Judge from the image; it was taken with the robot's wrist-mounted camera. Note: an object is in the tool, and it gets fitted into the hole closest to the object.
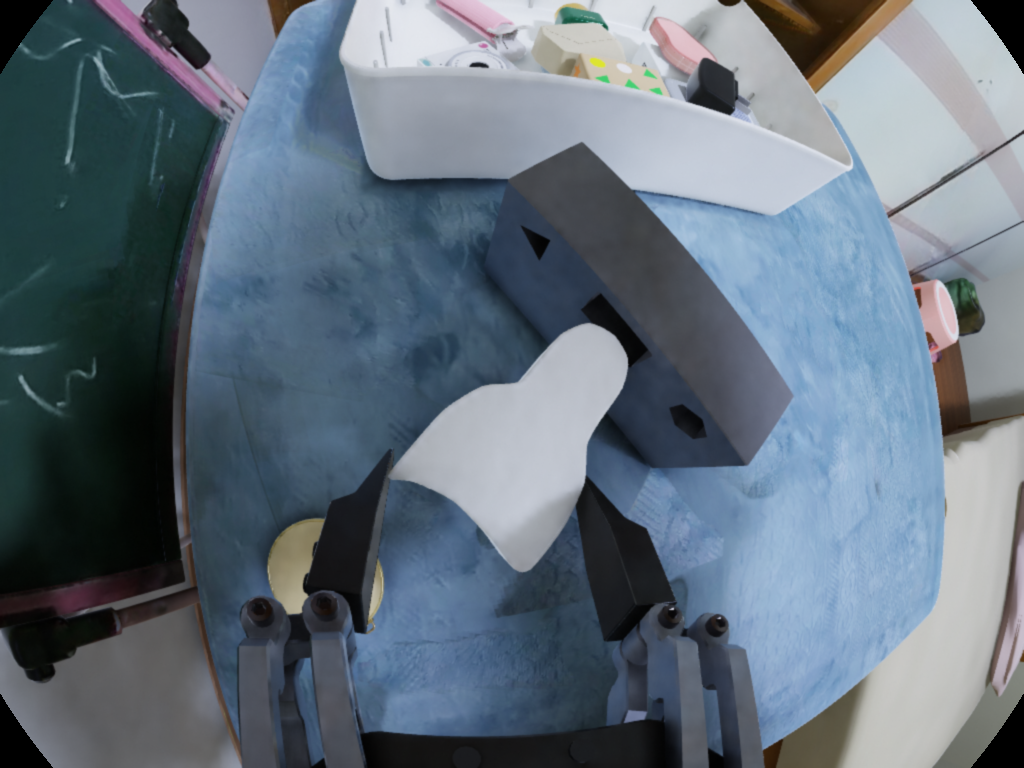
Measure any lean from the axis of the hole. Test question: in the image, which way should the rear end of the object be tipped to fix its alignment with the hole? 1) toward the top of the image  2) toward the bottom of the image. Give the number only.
1
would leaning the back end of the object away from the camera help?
yes
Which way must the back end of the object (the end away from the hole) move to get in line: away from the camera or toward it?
Away from the camera
